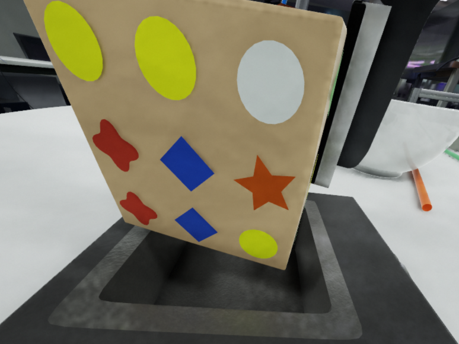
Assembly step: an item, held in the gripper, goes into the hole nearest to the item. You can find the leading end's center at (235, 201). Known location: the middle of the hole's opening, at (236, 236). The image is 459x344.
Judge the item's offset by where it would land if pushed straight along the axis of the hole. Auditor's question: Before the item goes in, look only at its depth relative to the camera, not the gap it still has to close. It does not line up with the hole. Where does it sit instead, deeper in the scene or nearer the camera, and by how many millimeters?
Deeper in the scene, 14 mm
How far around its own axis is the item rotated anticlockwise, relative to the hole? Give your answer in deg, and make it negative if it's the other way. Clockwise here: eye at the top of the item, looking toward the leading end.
-15
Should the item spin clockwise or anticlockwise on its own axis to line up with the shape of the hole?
anticlockwise
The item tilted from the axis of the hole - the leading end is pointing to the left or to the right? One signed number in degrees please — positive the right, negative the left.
0
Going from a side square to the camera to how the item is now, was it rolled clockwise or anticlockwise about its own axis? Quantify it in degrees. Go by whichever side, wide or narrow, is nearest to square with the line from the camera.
23 degrees clockwise
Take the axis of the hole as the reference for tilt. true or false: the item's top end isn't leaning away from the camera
true
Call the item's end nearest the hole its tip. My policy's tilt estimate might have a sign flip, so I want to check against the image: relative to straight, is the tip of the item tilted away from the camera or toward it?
The tip is tilted away from the camera.
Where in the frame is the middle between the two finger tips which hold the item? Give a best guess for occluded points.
(236, 160)
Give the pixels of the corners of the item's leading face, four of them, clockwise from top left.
(123, 224), (207, 159), (309, 186), (284, 273)
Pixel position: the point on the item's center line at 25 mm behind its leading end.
(236, 138)
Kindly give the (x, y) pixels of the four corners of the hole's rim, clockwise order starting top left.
(181, 193), (304, 205), (334, 314), (91, 301)
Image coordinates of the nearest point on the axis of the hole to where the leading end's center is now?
(236, 220)
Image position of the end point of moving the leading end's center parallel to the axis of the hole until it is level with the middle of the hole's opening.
(235, 215)
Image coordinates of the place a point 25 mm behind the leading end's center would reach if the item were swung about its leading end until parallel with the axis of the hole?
(236, 135)
